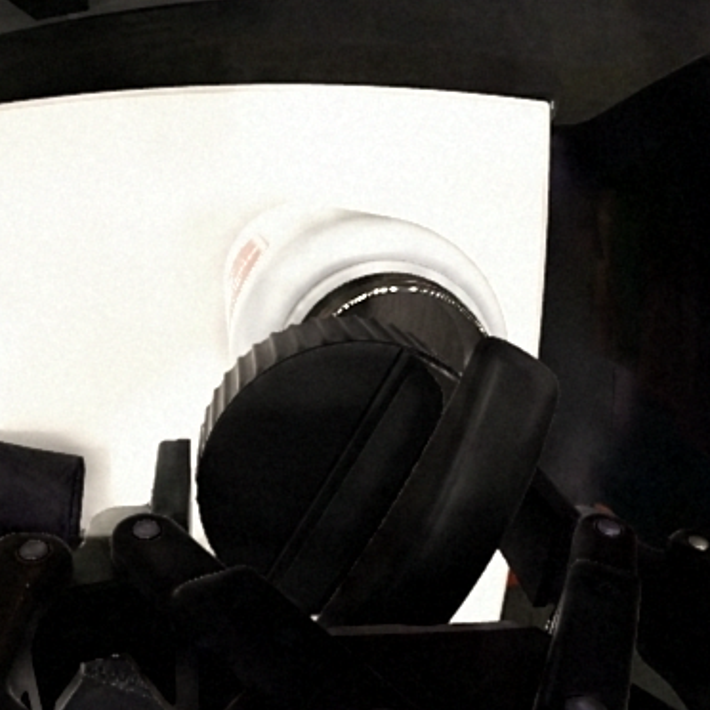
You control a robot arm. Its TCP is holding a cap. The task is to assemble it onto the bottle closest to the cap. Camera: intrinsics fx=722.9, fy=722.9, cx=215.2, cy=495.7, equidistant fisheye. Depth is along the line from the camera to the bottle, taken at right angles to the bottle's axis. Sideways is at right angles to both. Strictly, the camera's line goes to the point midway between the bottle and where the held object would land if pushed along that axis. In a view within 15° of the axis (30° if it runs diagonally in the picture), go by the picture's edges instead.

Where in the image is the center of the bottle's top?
[401, 390]

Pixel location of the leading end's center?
[337, 449]

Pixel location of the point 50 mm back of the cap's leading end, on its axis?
[380, 562]

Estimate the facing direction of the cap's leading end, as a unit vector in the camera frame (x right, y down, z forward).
[-0.02, -0.48, 0.88]

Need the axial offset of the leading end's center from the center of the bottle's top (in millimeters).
18.7 mm

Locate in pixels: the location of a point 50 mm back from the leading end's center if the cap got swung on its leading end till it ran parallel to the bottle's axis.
[376, 546]

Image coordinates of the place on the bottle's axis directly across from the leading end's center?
[419, 412]

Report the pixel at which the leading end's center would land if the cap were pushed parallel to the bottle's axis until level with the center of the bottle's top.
[326, 424]

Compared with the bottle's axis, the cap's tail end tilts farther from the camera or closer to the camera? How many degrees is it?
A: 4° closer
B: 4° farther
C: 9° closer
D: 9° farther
B

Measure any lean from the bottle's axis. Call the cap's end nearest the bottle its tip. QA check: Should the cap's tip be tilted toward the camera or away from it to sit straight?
The tip should be tilted 4° away from the camera.
